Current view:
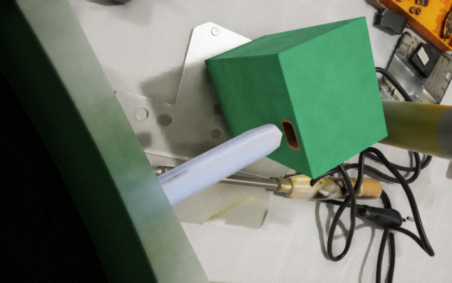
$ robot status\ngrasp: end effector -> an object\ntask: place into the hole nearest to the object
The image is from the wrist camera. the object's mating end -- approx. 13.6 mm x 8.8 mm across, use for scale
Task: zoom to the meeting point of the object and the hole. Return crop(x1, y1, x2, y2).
crop(180, 50, 330, 200)
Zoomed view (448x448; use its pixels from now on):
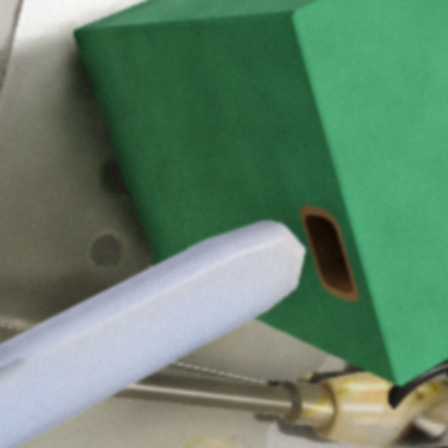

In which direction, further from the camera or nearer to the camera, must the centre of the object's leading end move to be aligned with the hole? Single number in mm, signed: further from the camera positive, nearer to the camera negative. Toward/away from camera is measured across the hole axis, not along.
8.4

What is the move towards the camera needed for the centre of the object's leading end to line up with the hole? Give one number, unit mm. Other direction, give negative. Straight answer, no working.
-8.4
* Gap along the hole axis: 8.4 mm

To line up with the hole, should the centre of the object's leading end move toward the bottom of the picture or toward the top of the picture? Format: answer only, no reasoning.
Down

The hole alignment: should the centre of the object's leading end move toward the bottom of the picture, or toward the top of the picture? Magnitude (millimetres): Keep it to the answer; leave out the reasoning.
Down, 4.4 mm
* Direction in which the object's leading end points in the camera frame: [0.85, -0.44, 0.28]
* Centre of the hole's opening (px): [328, 253]
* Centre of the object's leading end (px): [295, 241]
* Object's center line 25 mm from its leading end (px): [162, 311]
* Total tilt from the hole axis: 1 degree
